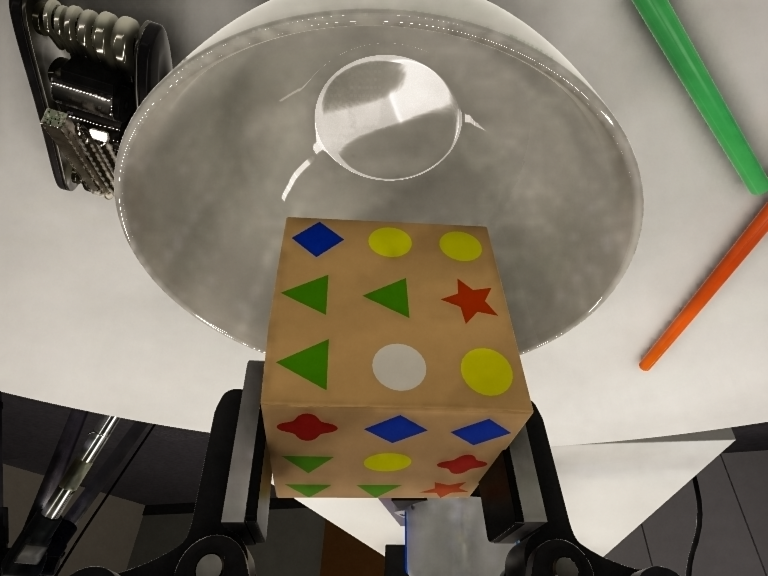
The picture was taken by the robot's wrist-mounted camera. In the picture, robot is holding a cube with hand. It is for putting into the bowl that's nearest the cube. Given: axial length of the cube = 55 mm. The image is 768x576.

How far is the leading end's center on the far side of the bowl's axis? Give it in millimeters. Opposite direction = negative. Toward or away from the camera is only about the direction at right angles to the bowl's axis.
0.3
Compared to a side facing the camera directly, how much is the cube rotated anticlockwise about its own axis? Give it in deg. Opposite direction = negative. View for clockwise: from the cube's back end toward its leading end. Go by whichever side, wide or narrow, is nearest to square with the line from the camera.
-7
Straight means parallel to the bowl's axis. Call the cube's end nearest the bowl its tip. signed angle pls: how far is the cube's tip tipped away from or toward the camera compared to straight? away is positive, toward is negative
+5°
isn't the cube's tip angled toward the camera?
no
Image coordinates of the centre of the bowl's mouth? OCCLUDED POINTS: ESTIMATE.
[379, 268]
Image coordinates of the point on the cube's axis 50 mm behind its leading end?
[386, 442]
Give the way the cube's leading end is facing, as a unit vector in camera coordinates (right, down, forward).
[-0.04, -0.75, 0.66]
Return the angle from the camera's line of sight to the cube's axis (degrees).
48°
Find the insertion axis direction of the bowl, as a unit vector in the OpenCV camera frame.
[0.04, -0.81, 0.59]
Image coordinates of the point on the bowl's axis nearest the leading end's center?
[378, 284]
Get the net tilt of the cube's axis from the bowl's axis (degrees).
7°
